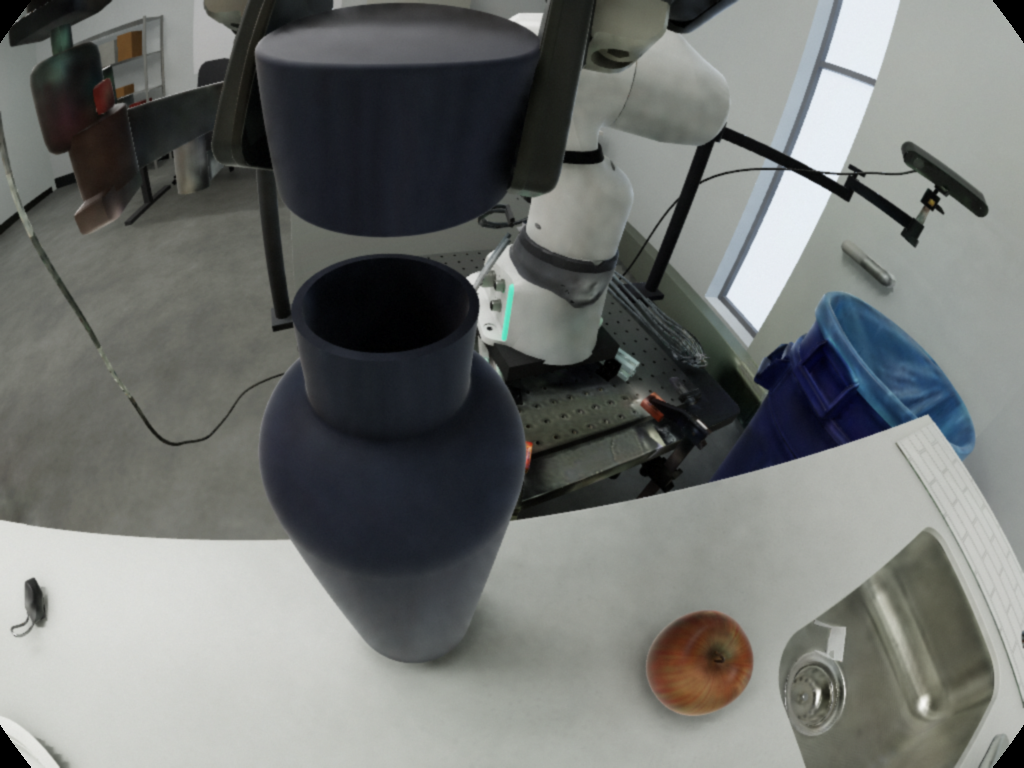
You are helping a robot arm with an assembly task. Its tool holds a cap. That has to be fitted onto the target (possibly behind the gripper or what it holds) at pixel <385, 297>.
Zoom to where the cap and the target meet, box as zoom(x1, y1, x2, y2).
zoom(160, 0, 740, 580)
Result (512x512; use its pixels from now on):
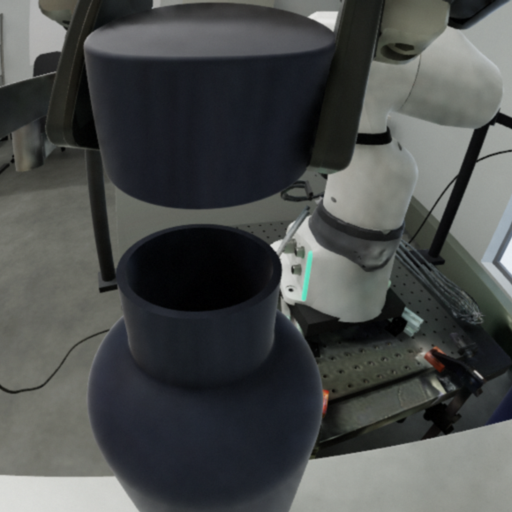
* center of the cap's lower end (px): [207, 144]
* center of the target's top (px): [199, 262]
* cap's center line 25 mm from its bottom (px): [212, 28]
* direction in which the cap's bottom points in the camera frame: [-0.19, 0.48, 0.86]
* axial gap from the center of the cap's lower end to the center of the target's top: 24 mm
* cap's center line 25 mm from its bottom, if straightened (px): [218, 24]
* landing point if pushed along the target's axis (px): [204, 242]
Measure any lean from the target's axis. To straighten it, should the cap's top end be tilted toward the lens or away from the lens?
Away from the lens, 15.7 degrees.
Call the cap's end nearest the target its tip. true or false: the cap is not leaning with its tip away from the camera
false
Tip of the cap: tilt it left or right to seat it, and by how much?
Left by 2.2°
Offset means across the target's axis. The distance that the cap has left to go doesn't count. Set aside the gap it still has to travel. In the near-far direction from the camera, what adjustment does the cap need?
Move it nearer the camera.
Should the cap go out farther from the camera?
No
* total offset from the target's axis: 9 mm
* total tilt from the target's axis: 15.9°
